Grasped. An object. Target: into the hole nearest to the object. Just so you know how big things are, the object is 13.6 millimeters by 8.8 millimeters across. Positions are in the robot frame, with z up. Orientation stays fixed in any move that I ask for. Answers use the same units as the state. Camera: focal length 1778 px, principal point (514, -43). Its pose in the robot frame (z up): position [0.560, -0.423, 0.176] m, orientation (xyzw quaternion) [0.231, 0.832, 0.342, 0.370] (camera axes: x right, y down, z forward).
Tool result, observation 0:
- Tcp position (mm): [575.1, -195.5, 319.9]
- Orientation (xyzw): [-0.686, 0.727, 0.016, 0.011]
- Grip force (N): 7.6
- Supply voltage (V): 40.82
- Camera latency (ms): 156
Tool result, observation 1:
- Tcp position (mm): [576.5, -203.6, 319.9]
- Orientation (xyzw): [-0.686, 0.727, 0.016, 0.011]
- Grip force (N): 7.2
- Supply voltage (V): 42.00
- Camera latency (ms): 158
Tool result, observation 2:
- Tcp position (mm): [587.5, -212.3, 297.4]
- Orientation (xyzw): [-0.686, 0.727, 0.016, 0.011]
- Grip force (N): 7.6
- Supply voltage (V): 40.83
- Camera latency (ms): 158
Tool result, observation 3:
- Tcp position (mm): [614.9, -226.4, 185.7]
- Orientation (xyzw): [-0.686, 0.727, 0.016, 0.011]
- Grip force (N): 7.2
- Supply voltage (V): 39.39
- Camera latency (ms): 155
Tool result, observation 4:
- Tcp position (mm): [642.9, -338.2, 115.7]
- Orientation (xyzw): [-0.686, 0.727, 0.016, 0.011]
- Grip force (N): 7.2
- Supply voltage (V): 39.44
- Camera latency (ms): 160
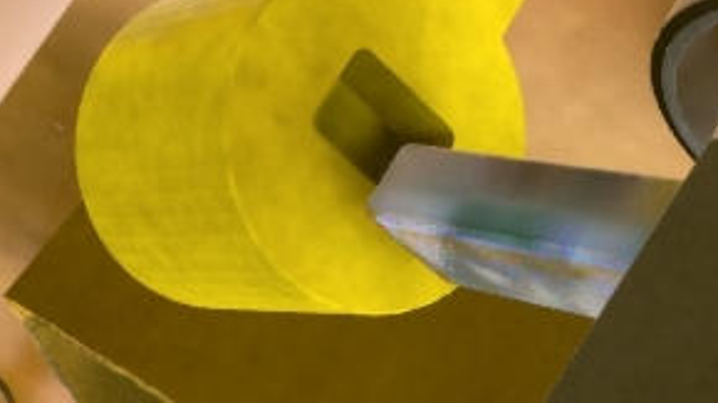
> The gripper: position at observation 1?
[576.5, -203.6, 319.9]

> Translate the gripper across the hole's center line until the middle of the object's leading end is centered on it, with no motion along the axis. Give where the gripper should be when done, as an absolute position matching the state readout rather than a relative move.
[642.9, -344.1, 109.4]
